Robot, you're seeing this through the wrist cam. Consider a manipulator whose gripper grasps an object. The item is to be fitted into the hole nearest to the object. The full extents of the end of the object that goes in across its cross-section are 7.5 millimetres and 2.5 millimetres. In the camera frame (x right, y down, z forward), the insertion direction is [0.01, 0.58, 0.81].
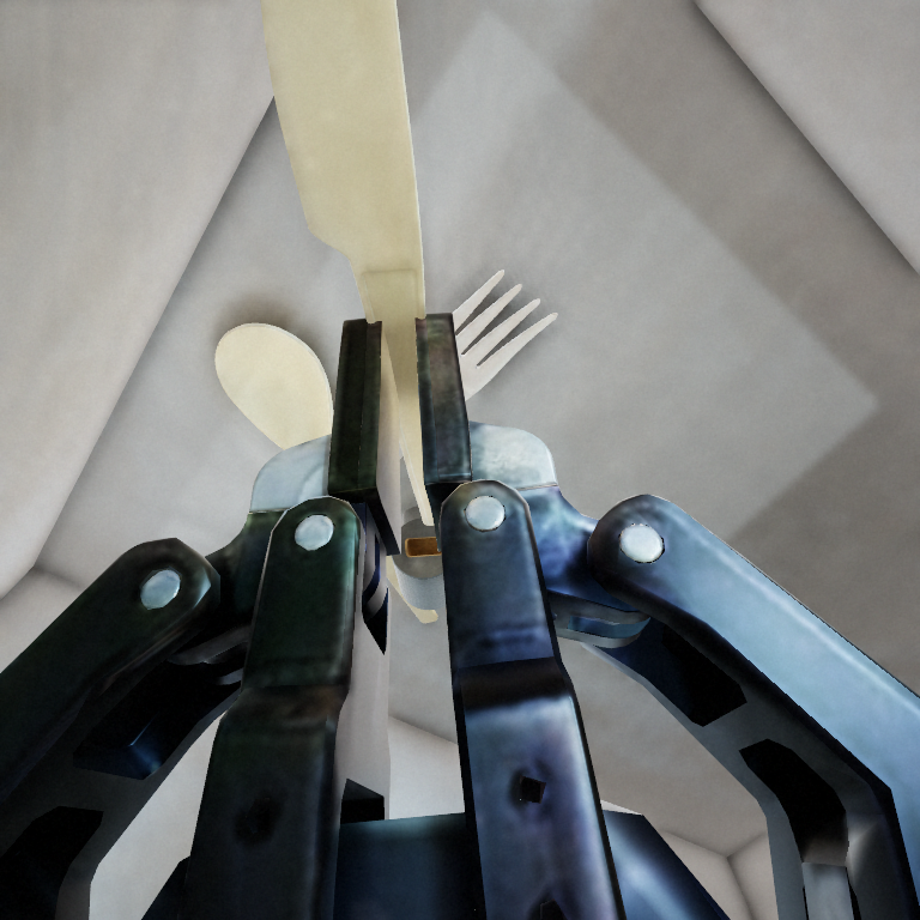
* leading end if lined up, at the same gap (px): (421, 524)

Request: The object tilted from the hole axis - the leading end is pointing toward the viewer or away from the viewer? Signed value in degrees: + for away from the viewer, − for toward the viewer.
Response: 0

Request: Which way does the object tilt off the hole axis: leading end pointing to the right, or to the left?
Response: right

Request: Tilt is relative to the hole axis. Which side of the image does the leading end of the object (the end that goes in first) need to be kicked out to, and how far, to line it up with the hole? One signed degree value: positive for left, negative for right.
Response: 2°
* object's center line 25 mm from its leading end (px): (426, 474)
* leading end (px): (435, 522)
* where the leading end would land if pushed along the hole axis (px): (437, 544)
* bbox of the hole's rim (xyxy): [407, 537, 442, 556]
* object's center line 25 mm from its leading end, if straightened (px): (430, 473)

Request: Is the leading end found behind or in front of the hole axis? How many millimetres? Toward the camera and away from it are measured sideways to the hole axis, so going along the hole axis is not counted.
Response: 0.0 mm
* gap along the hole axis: 14.4 mm
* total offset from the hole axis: 4.1 mm
